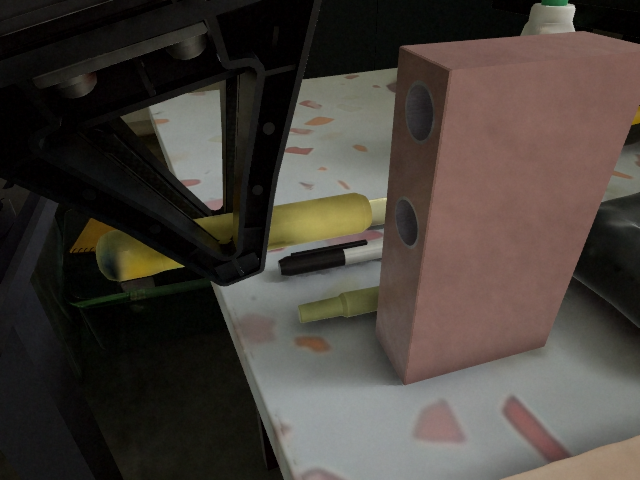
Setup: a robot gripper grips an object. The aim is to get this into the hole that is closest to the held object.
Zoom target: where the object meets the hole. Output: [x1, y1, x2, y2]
[200, 100, 430, 330]
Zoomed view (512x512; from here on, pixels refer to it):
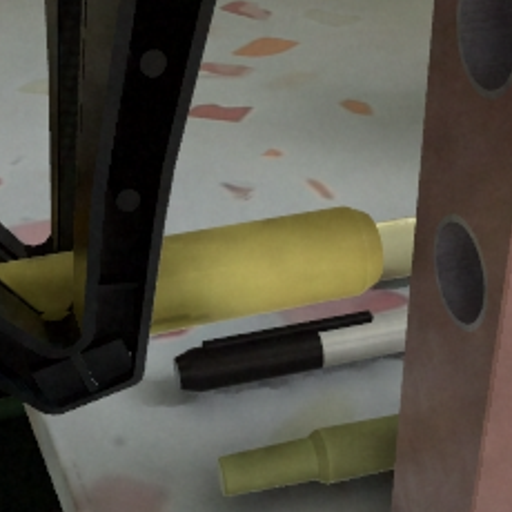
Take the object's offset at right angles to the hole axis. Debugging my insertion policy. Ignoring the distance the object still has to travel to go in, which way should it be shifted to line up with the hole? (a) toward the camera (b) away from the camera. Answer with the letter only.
a
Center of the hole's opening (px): (459, 273)
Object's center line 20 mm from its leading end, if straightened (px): (233, 270)
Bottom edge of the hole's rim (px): (468, 324)
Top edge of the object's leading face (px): (362, 207)
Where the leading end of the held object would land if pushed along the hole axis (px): (433, 236)
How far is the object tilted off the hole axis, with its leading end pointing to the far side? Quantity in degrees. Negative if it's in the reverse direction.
+1
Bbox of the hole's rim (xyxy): [436, 221, 484, 324]
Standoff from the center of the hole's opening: 0.0098 m
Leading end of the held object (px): (369, 247)
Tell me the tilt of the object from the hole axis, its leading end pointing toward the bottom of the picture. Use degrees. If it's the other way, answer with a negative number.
0
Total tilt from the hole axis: 1°
